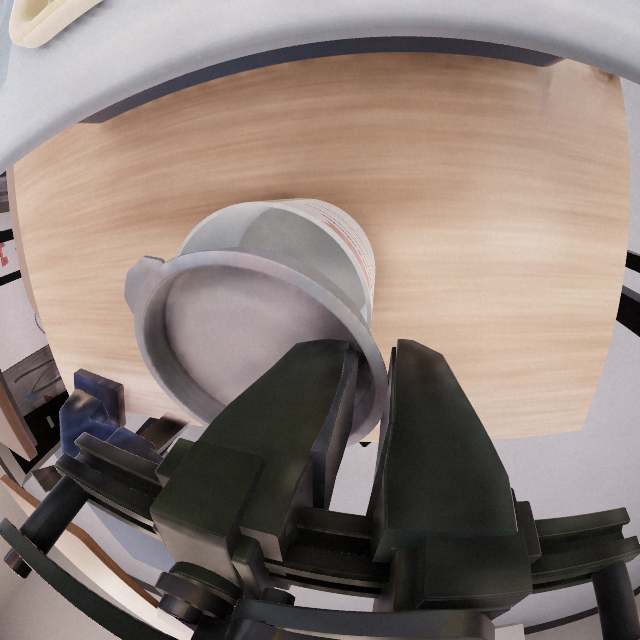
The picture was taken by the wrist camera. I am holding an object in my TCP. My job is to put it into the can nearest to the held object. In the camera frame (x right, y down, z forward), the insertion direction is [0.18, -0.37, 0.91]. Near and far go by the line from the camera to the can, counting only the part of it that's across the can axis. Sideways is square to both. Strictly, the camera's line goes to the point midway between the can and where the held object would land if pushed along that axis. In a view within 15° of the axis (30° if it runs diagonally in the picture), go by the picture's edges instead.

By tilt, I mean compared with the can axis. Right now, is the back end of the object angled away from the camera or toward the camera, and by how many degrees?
Away from the camera, 11 degrees
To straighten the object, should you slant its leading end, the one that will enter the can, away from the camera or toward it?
away
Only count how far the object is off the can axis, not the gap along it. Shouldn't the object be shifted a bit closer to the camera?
Yes
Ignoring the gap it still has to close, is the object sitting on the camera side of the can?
No
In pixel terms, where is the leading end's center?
(262, 352)
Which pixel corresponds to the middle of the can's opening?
(259, 313)
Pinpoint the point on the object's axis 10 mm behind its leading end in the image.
(248, 378)
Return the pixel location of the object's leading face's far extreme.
(218, 397)
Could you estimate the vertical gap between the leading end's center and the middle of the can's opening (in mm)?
10.3 mm
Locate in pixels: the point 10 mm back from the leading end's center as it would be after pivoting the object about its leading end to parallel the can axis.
(248, 371)
